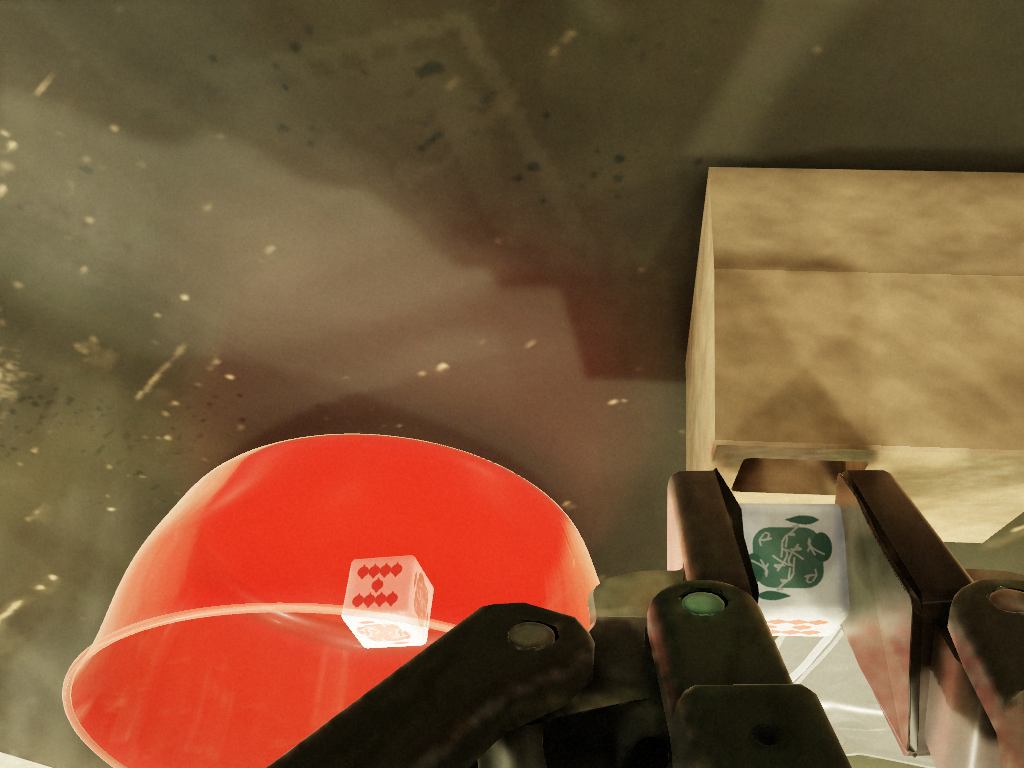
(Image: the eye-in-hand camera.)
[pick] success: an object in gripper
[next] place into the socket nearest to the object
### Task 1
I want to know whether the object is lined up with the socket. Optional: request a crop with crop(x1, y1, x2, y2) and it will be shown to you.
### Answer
crop(650, 380, 960, 690)
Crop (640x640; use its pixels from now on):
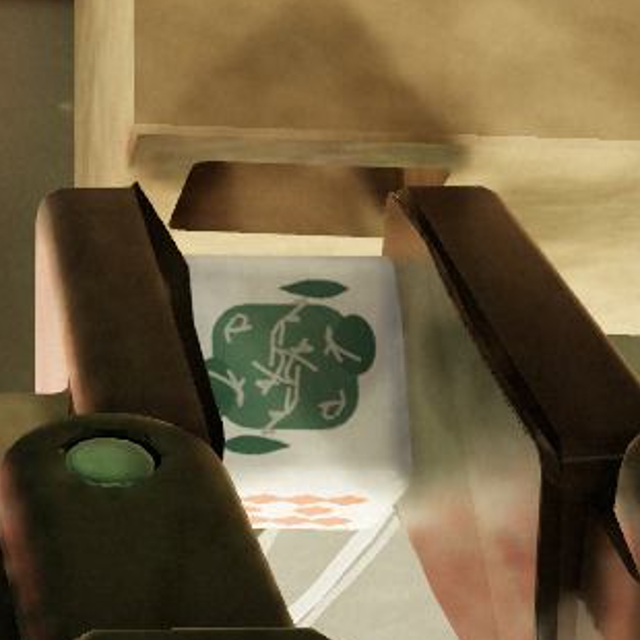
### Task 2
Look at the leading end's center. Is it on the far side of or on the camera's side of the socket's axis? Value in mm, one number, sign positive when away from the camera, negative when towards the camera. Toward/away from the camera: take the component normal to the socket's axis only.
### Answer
-2.6
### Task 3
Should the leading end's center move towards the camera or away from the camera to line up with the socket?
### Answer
Away
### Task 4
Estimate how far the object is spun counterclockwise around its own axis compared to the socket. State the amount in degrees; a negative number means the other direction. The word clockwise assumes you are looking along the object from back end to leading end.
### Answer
2
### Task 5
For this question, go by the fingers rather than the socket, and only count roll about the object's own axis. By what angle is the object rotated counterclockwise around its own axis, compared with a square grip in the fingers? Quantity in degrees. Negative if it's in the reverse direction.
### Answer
4
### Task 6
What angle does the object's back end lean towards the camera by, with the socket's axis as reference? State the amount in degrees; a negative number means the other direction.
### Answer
1
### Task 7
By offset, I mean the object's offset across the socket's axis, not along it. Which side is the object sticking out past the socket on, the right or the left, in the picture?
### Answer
left
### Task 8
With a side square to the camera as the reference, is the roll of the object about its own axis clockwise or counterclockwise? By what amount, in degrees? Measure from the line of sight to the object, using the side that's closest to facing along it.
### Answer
7° clockwise
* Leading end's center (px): [265, 282]
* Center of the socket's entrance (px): [303, 201]
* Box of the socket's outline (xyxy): [165, 160, 455, 239]
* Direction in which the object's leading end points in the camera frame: [0.03, -0.93, 0.37]
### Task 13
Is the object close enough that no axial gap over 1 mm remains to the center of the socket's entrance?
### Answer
No
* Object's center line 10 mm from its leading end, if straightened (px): [268, 424]
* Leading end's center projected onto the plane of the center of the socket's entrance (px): [262, 191]
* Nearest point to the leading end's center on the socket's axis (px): [305, 291]
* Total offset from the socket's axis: 3.8 mm
